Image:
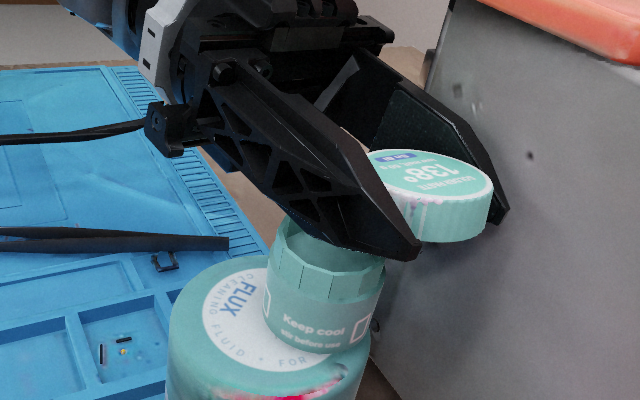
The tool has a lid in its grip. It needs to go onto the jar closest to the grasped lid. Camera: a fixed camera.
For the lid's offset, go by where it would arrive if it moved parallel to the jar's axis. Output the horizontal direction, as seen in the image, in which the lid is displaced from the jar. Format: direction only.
right
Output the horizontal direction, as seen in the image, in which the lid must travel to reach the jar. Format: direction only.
left
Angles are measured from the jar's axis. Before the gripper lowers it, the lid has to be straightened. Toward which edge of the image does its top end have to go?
Right
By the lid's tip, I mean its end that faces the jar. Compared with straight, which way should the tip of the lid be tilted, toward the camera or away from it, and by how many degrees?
Away from the camera, 10°
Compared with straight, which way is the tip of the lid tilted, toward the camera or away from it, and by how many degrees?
Toward the camera, 10°
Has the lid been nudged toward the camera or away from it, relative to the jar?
Away from it
